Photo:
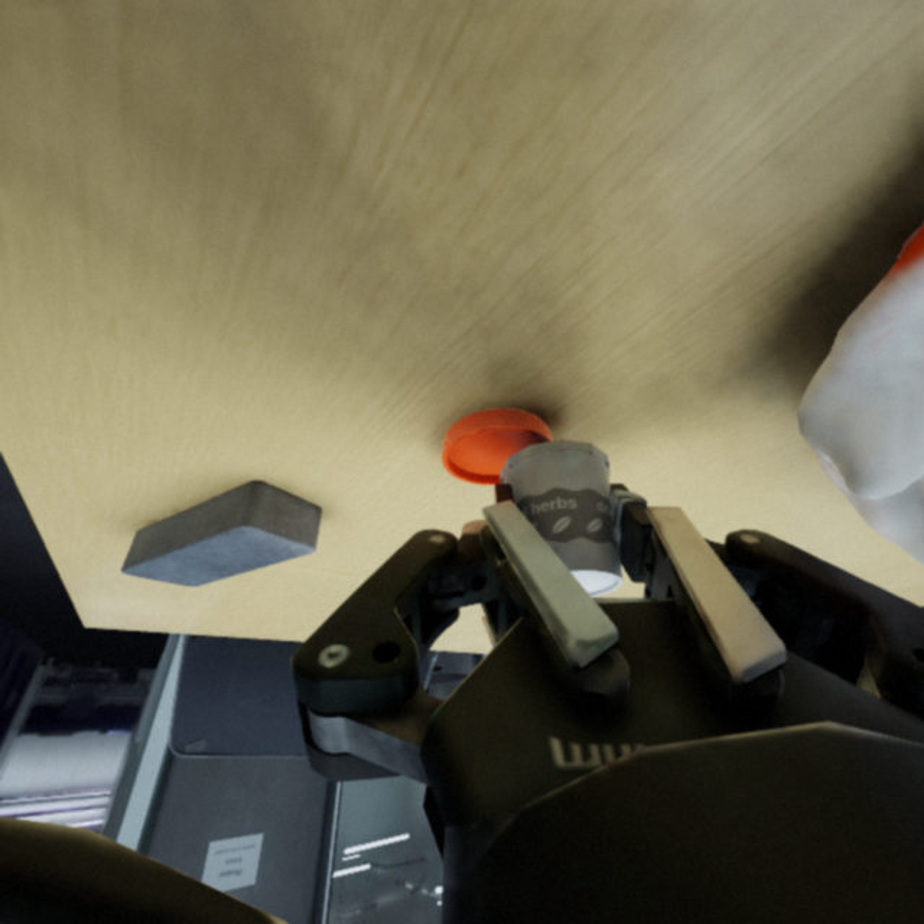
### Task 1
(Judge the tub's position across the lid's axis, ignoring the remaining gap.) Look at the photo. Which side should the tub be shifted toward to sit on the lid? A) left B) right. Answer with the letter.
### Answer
A
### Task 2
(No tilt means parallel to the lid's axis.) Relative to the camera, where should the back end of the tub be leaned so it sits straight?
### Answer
Away from the camera
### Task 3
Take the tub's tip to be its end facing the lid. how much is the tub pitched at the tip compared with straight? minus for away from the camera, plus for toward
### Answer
-2°
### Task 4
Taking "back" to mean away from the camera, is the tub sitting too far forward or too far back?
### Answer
too far forward
